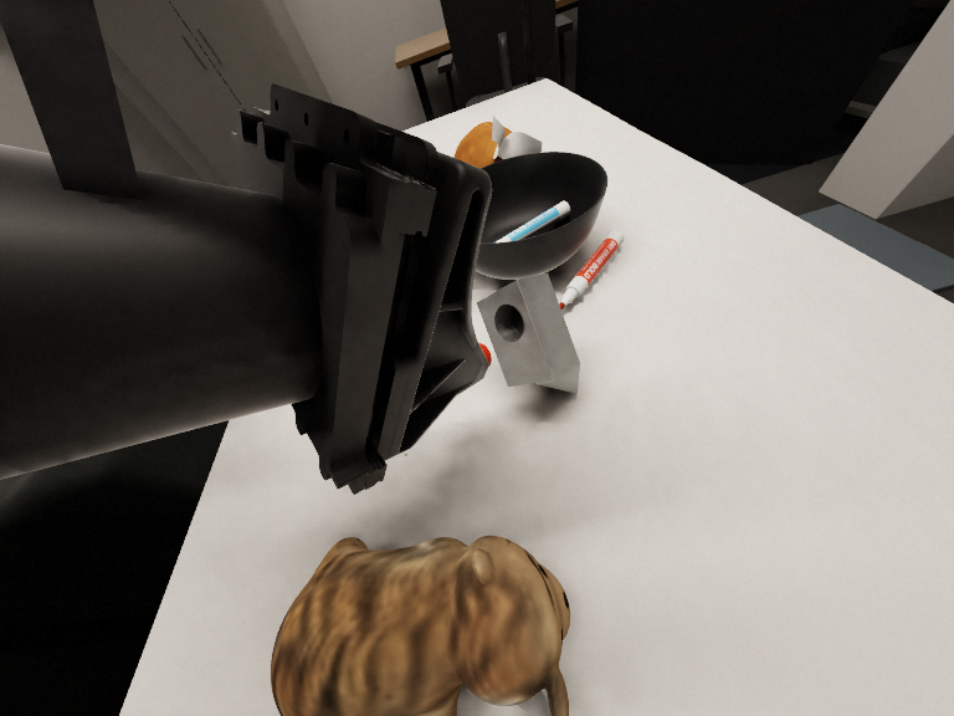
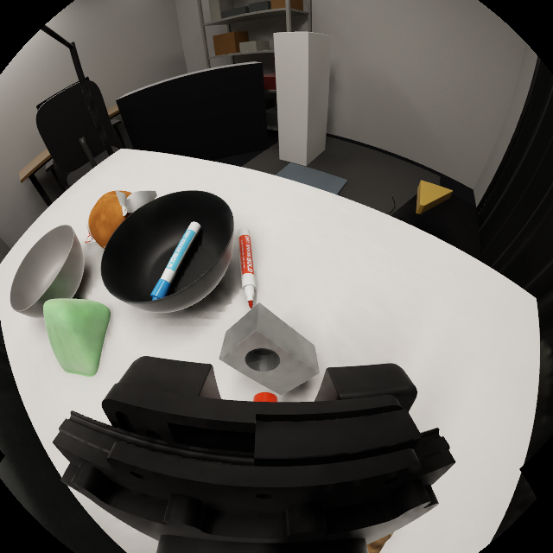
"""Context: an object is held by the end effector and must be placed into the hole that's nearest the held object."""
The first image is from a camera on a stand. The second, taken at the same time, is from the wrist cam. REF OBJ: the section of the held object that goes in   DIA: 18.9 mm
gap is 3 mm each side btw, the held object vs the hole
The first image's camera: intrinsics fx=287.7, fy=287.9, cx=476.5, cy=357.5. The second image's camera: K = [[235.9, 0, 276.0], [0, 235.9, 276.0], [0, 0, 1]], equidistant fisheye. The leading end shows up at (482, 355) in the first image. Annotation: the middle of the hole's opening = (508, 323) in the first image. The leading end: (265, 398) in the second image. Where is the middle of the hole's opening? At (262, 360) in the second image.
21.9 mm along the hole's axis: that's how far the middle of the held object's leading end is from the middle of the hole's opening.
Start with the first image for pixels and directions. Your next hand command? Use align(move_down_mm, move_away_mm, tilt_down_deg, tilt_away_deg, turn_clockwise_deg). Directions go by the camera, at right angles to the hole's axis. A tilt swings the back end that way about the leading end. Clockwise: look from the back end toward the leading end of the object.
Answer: align(-13.0, -10.1, 0, 0, 0)
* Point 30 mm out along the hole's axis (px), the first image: (474, 335)
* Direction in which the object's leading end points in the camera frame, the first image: [0.73, -0.31, 0.61]
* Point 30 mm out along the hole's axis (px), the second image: (260, 395)
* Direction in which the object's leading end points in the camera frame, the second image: [0.00, -0.46, 0.89]
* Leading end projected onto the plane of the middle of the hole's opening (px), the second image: (266, 374)
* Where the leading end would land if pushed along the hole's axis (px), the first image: (505, 345)
